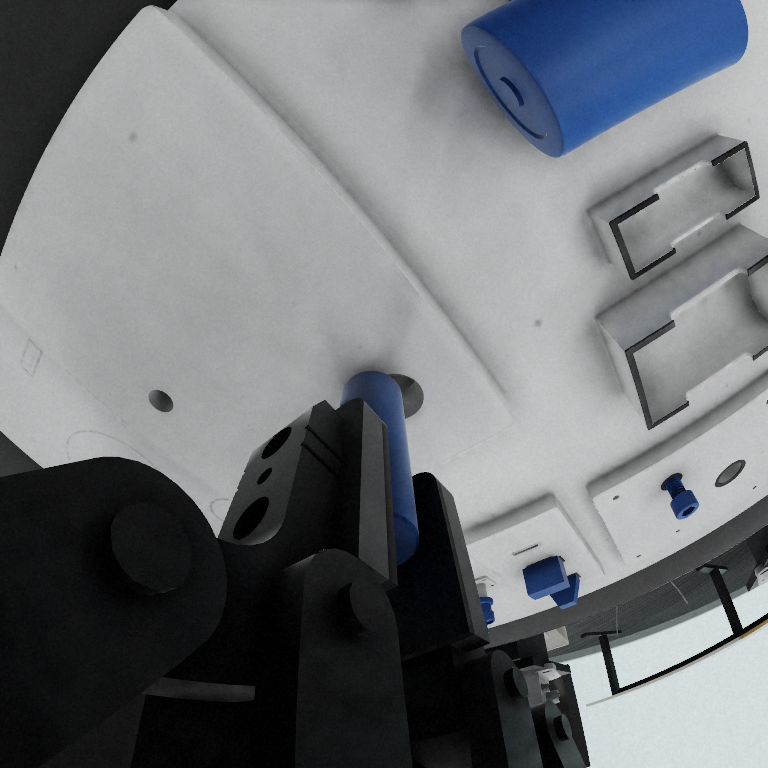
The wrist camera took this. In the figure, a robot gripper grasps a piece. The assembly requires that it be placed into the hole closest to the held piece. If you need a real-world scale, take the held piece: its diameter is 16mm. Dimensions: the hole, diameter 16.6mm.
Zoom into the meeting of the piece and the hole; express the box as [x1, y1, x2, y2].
[270, 270, 470, 470]
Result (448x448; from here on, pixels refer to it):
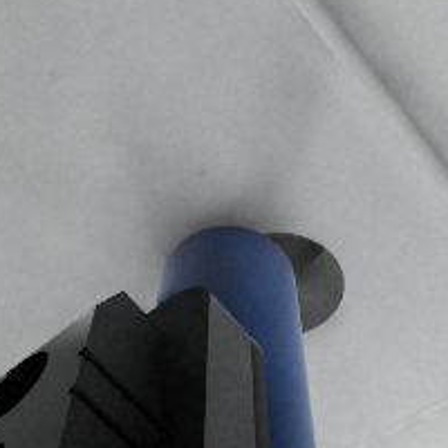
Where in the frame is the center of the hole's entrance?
[276, 288]
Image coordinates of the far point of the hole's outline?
[275, 338]
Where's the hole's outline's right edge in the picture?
[344, 288]
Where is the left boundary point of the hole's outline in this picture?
[208, 288]
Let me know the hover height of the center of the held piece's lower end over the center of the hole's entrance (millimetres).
4.4
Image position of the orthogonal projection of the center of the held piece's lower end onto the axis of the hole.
[277, 311]
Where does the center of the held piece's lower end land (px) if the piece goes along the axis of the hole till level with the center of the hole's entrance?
[228, 262]
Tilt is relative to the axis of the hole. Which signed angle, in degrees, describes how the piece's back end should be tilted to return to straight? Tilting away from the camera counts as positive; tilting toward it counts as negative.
+11°
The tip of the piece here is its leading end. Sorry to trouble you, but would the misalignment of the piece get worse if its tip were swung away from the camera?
Yes
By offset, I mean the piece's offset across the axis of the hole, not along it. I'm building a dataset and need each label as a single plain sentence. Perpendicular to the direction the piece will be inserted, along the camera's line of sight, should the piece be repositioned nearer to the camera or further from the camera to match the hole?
It should be repositioned further from the camera.
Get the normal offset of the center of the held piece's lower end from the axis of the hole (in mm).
7.2
